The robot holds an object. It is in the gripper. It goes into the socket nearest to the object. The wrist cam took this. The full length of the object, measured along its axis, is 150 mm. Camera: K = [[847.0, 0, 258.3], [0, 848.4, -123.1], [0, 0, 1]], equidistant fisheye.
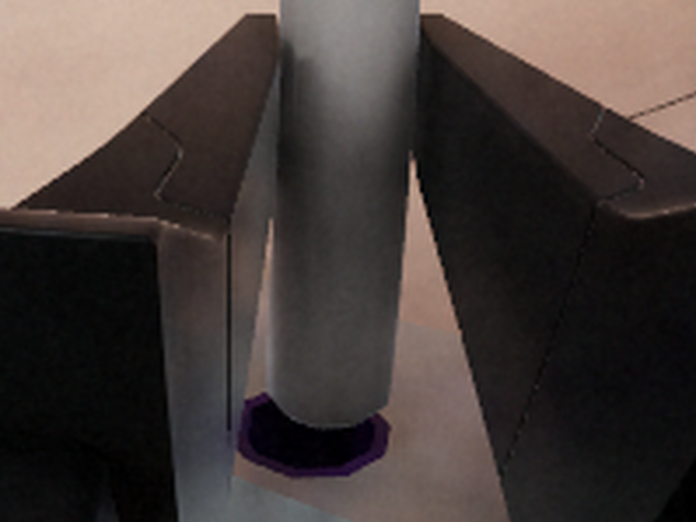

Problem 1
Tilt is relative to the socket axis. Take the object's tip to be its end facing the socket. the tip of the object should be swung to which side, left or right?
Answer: left
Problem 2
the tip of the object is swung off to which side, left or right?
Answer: right
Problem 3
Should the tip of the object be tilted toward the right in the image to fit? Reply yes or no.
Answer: no
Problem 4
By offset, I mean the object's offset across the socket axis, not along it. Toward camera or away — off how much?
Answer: 2.2 mm away from the camera.
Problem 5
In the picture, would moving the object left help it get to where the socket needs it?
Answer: Yes
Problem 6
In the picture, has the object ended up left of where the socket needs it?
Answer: No
